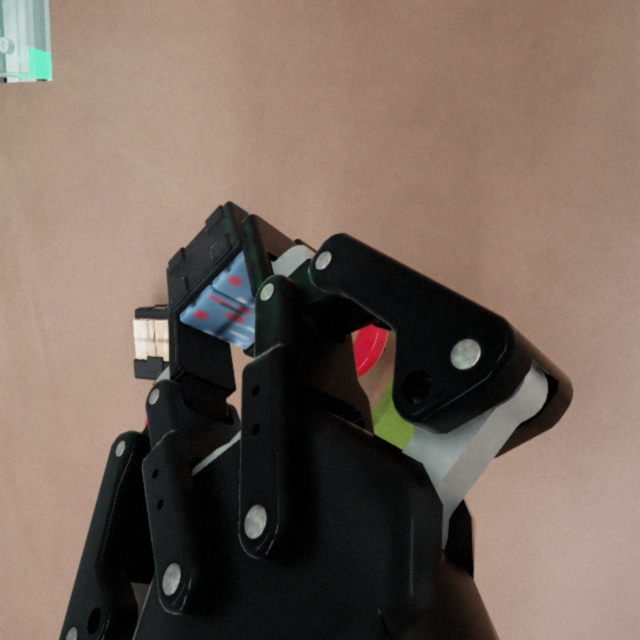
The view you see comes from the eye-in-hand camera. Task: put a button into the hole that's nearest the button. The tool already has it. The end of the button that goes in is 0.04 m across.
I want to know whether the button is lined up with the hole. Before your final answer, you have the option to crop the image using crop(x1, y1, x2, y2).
crop(160, 190, 480, 510)
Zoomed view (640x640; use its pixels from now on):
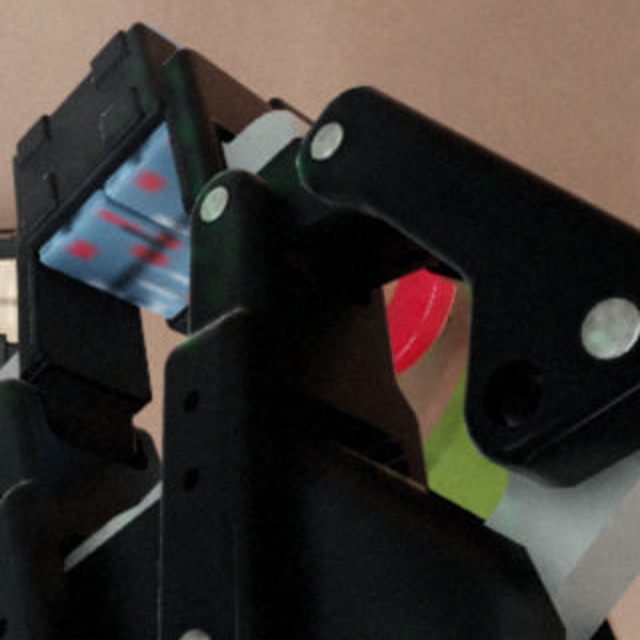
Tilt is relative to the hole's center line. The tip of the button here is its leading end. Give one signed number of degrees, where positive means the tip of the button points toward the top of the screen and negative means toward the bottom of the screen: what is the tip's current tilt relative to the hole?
4
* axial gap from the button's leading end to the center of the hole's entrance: 9.4 mm
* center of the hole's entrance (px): [383, 384]
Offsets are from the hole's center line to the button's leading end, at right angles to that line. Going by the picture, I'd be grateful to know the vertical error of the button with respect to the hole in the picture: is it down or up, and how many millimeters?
Up, 15.9 mm
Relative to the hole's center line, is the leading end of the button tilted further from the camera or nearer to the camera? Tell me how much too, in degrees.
further, 19 deg
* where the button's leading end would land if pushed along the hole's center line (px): [421, 322]
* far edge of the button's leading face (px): [337, 274]
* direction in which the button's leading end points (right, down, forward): [0.67, 0.37, 0.64]
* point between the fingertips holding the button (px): [139, 158]
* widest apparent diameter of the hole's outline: 203 px
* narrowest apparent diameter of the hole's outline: 95 px
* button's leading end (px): [388, 301]
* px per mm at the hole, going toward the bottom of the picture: 4.6
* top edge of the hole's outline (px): [435, 298]
